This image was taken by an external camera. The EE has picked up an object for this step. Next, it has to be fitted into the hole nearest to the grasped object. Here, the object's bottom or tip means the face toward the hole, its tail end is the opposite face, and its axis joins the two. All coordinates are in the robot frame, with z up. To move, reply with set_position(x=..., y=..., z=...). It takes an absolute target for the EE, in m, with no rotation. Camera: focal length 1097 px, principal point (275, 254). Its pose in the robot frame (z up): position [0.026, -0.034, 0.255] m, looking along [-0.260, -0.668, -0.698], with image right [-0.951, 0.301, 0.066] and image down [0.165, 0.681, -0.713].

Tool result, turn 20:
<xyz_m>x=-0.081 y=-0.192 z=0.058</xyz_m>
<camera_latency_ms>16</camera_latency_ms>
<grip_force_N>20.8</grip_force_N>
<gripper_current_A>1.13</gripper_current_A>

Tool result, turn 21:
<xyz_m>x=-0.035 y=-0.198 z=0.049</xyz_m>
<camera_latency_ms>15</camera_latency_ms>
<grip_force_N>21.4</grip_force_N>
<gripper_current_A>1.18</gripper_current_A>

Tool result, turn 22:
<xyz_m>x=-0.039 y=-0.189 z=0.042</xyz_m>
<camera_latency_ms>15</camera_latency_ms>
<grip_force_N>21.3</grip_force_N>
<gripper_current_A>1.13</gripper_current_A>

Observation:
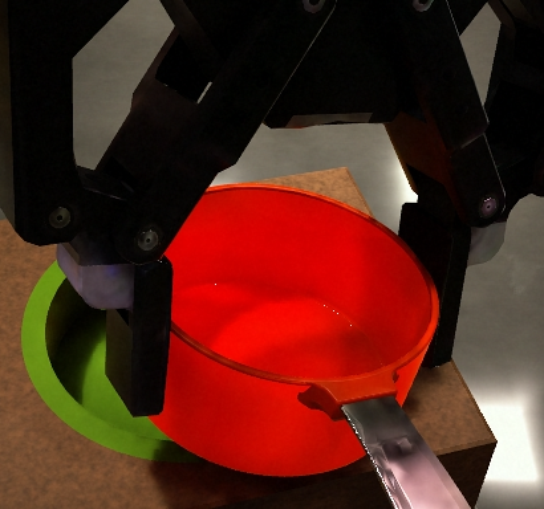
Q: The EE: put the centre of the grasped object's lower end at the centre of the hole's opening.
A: set_position(x=-0.026, y=-0.215, z=0.036)

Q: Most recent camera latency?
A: 15 ms

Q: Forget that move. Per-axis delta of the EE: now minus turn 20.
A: x=0.042 y=0.003 z=-0.016

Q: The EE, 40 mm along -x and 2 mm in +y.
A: set_position(x=-0.079, y=-0.187, z=0.042)
